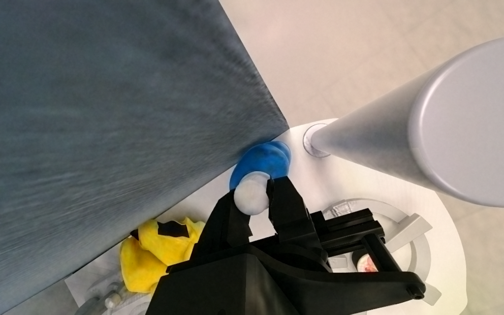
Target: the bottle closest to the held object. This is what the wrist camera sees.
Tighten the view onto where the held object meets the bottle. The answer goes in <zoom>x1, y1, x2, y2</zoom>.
<zoom>200, 130, 300, 230</zoom>
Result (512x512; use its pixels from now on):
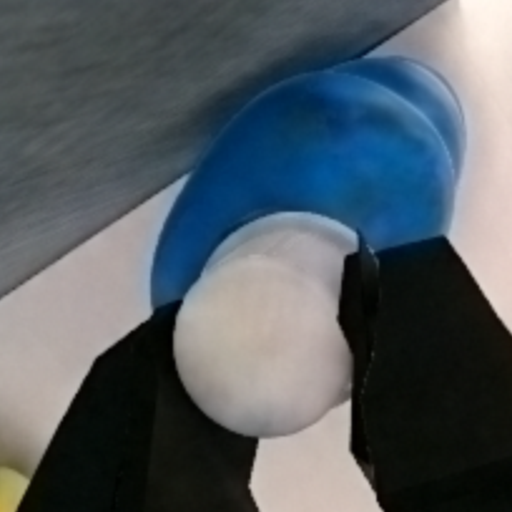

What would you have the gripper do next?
Tilt the held object's tail end 3° down in the image, pivoting on its leading end. Shift the held object 6 mm left and 3 mm up in the image. Then push it straight on.
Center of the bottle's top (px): (257, 276)
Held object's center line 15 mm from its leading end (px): (275, 331)
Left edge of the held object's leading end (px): (205, 302)
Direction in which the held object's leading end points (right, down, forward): [0.21, -0.01, 0.98]
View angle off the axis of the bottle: 18°
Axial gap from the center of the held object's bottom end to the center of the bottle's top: 3 mm
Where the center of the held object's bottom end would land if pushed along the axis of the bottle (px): (302, 301)
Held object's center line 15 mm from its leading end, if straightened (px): (274, 339)
